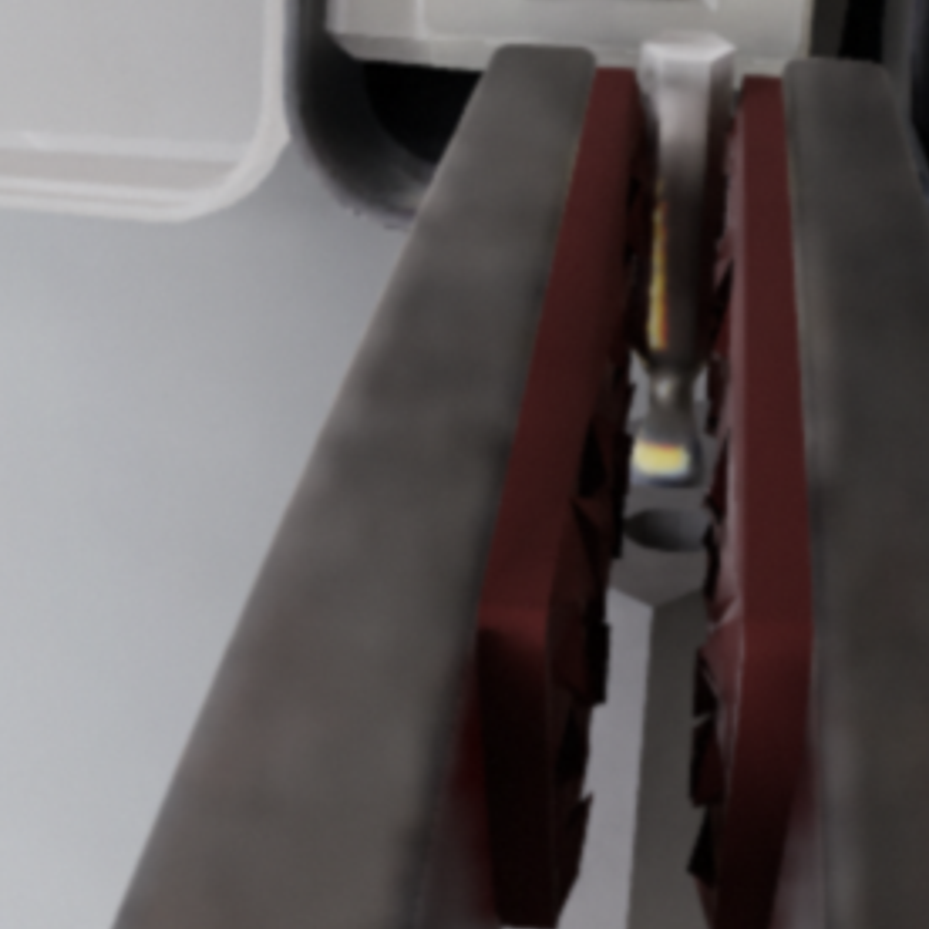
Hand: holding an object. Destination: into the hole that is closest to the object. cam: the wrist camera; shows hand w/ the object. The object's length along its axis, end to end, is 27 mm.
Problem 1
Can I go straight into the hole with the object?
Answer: No. Tilt the object's rear end 17° farther from the camera, pivoting on its leading end. Then slide it straight in.
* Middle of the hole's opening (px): (673, 530)
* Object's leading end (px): (667, 483)
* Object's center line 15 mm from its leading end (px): (678, 261)
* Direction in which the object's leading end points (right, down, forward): [-0.03, 0.88, 0.48]
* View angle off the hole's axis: 66°
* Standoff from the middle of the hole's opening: 0.003 m
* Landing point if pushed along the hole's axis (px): (663, 532)
